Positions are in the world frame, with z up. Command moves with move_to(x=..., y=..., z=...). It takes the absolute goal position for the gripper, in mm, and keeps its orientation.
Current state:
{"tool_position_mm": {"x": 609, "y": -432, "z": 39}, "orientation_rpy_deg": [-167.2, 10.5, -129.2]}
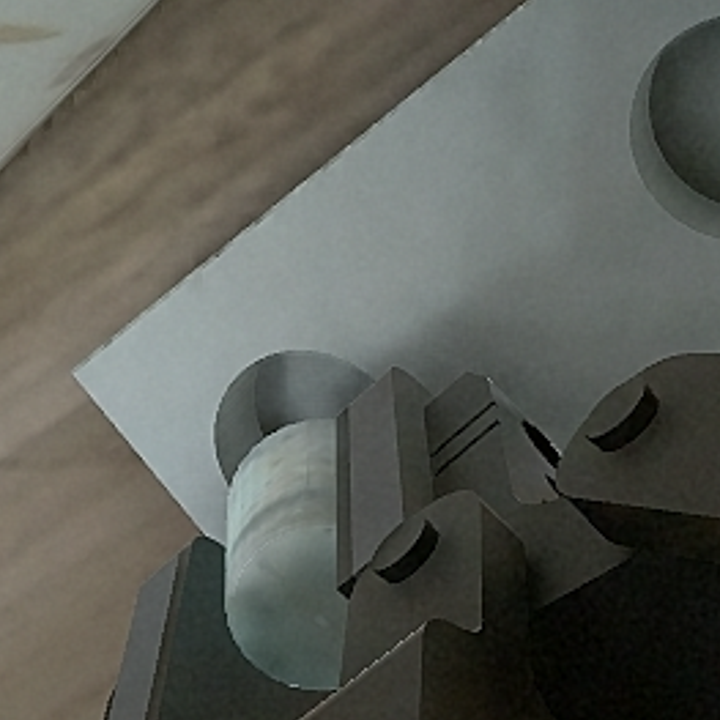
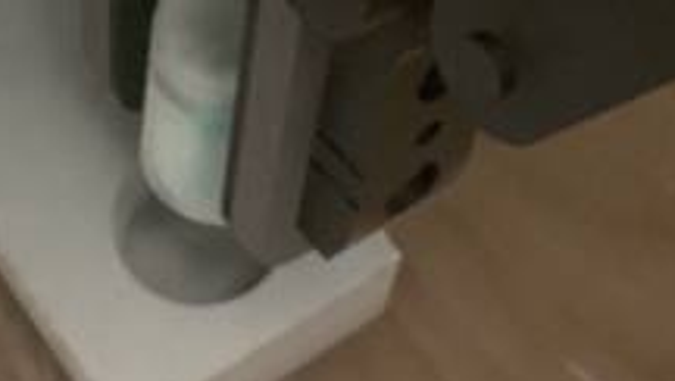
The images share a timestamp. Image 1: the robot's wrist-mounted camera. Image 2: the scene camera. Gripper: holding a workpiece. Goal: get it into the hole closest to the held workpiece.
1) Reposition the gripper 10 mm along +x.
move_to(x=619, y=-432, z=39)
